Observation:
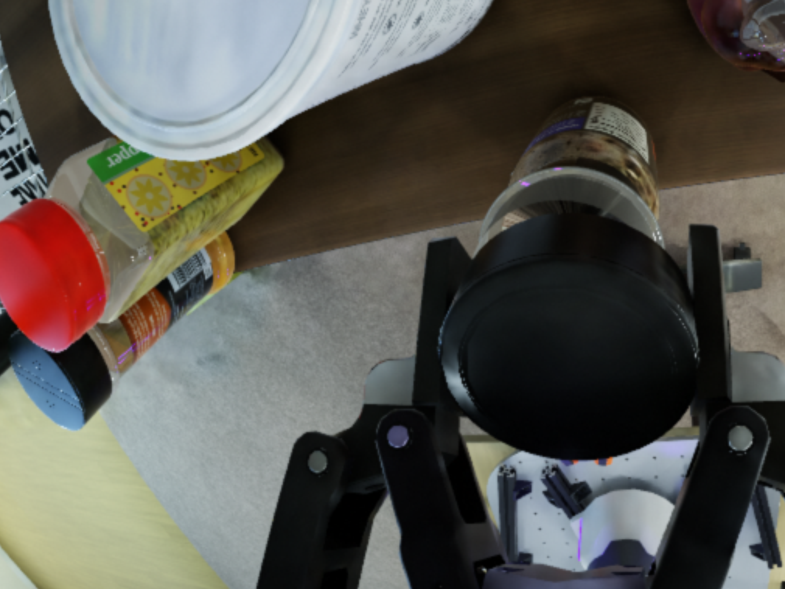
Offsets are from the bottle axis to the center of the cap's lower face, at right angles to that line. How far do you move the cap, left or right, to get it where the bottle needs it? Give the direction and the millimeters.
4 mm left
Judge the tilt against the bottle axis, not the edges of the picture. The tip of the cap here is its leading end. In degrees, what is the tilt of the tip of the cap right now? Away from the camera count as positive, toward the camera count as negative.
-4°
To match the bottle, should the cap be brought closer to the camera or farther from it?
Farther
